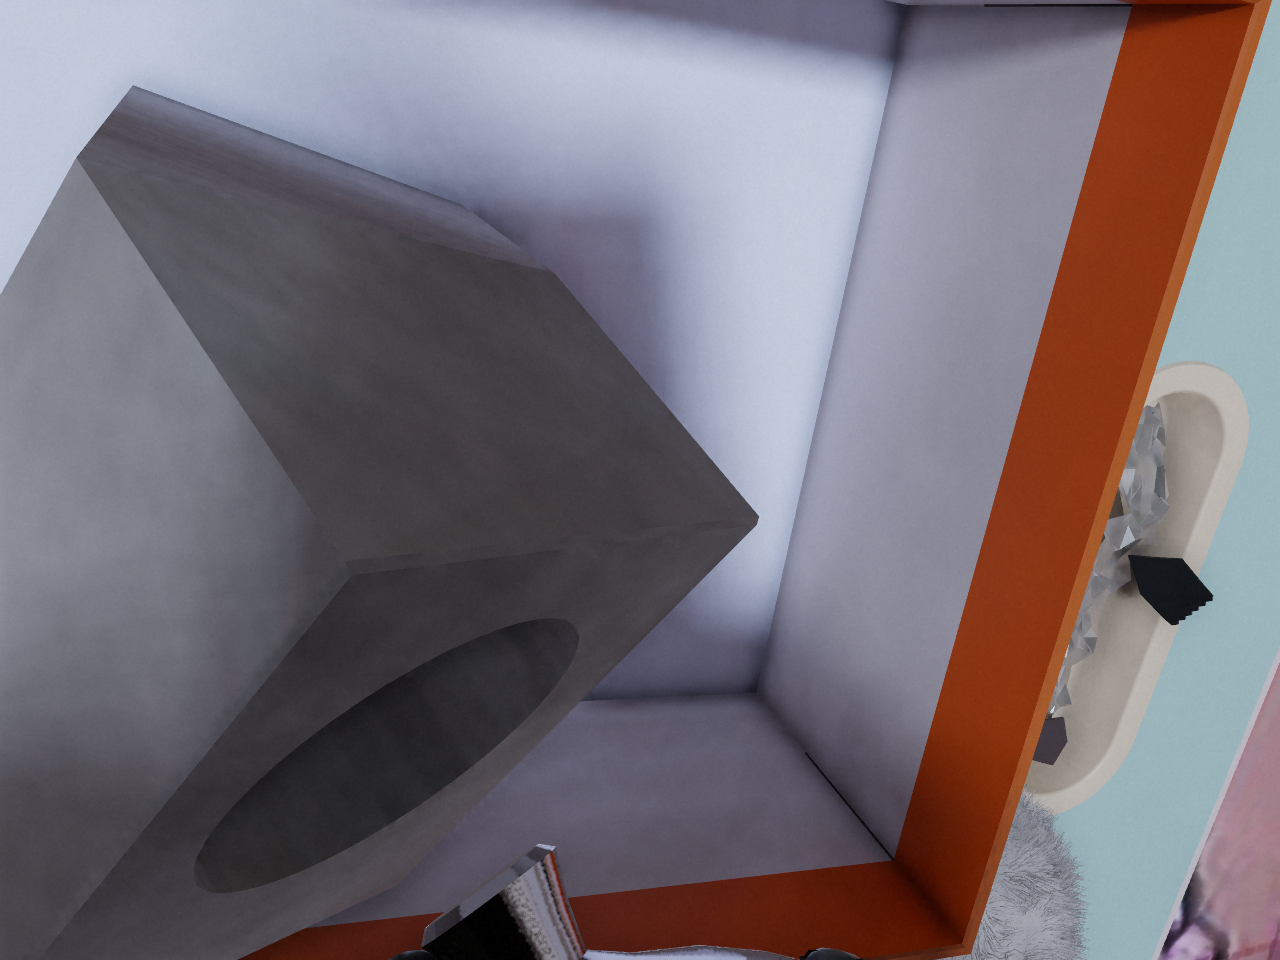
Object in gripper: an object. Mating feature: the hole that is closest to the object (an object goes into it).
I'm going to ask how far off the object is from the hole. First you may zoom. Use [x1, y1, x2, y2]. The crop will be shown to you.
[90, 340, 710, 960]
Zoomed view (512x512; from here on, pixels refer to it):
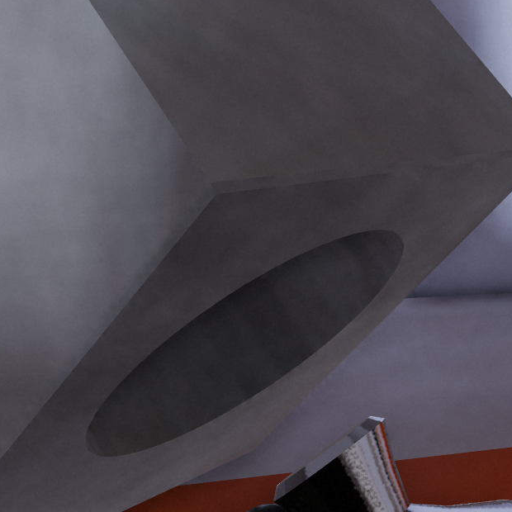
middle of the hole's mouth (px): [257, 344]
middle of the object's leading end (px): [324, 450]
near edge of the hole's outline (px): [227, 295]
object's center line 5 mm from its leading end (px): [352, 494]
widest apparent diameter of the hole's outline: 379 px
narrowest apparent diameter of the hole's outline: 98 px
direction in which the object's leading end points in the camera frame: [-0.58, -0.80, 0.18]
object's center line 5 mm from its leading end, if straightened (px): [352, 494]
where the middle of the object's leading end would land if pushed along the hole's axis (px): [259, 349]
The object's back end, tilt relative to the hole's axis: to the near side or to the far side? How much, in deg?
far side, 9.8°
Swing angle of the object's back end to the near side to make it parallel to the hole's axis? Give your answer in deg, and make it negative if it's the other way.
9.8
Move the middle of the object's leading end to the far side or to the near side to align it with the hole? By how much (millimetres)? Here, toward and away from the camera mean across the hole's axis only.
near side, 2.0 mm
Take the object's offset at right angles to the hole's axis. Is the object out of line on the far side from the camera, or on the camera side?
On the far side from the camera, 2.0 mm.
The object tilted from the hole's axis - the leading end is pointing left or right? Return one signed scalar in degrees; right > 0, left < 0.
-0.3
